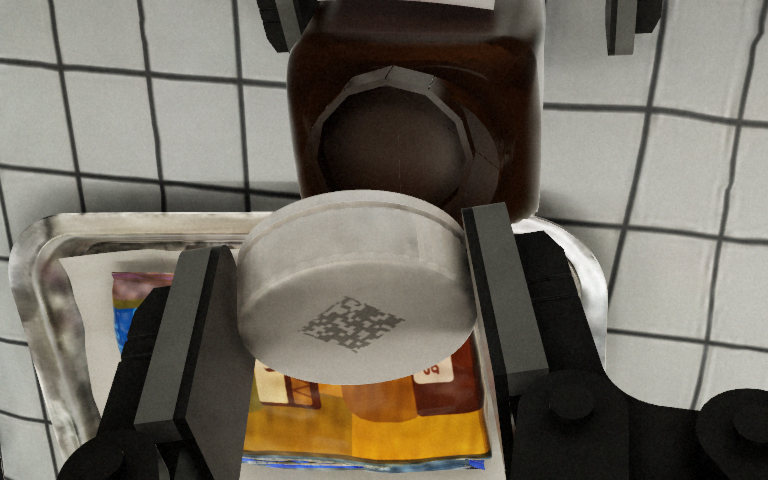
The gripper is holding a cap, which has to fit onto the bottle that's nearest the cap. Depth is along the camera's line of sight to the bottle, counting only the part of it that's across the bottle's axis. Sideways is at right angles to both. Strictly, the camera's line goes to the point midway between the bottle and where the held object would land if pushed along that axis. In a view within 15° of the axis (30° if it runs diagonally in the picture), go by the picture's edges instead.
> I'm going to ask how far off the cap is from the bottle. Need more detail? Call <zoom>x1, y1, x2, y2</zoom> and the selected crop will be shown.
<zoom>80, 40, 510, 470</zoom>
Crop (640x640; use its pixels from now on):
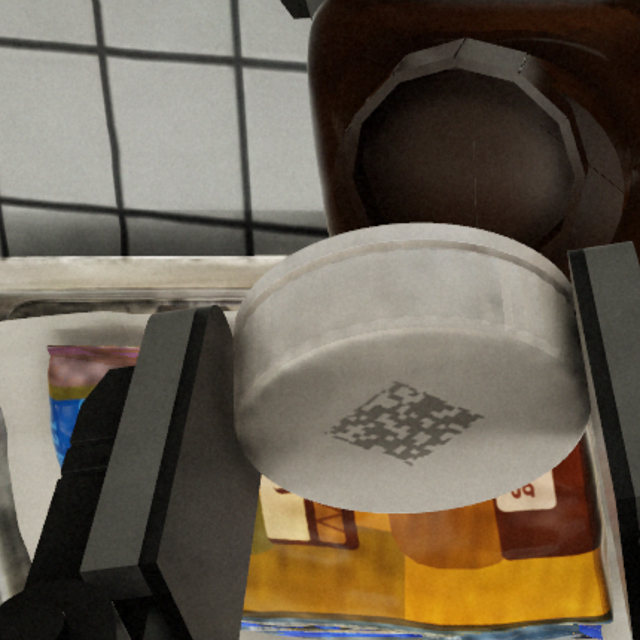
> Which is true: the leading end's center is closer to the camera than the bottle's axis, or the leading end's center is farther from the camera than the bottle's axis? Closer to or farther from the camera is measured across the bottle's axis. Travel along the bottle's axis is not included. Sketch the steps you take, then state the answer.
Leading end at [408, 334], bottle at [461, 176]
Gap along the axis ≈ 35.0 mm
Pushed straight on, it lands at [461, 214]
Its miss has a component of 34.3 px farther from the camera
Scale that way ≈ 6.76 px/mm
Offset = 34.3 / 6.76 = 5.1 mm
Final answer: Farther
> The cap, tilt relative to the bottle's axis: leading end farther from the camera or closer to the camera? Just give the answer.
Closer
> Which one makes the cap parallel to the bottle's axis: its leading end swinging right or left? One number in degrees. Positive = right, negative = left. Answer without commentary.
22
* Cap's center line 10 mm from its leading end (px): [413, 410]
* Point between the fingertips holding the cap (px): [406, 376]
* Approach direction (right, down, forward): [0.18, -0.44, 0.88]
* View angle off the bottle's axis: 23°
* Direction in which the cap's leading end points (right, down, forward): [-0.08, -0.79, 0.61]
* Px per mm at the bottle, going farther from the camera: 6.9
